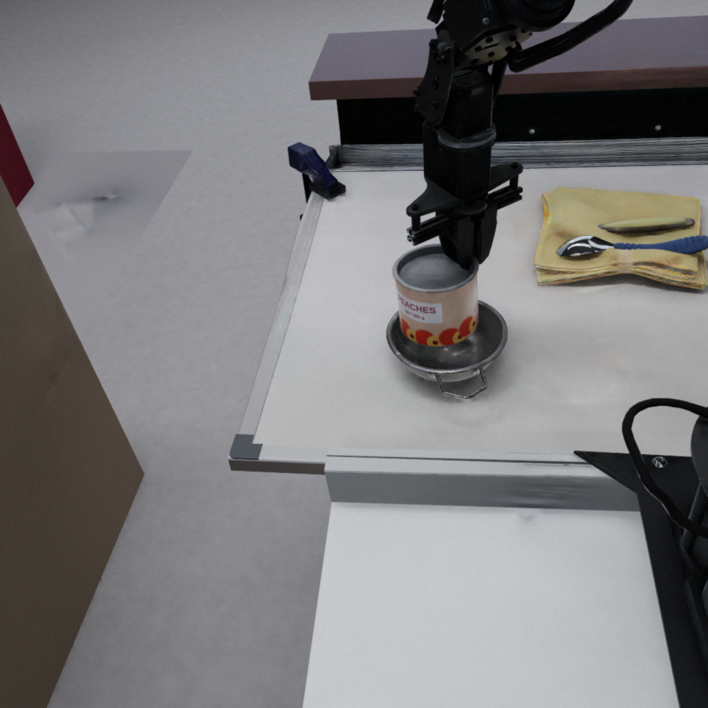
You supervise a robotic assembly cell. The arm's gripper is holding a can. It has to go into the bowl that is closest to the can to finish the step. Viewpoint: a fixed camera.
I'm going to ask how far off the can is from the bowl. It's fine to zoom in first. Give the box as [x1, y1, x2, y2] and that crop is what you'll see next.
[330, 190, 580, 440]
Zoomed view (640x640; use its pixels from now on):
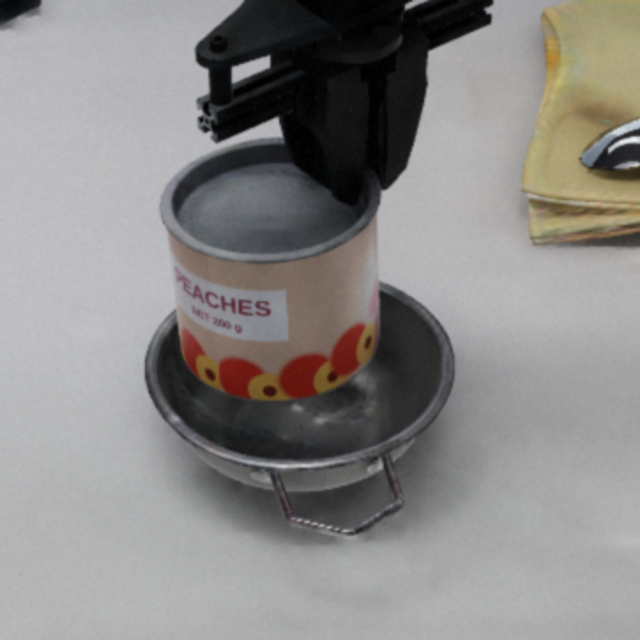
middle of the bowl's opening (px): (298, 361)
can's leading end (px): (279, 339)
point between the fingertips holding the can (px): (346, 178)
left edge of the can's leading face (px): (181, 343)
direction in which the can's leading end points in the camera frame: [0.13, 0.75, 0.65]
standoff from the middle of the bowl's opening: 3.6 mm
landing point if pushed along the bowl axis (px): (279, 347)
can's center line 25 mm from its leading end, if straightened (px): (278, 277)
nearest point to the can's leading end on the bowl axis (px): (298, 352)

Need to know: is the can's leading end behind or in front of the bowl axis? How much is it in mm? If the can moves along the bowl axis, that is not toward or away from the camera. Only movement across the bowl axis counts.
behind, 6.9 mm

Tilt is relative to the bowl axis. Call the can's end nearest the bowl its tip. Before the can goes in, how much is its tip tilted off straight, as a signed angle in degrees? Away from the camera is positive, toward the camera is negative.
-2°
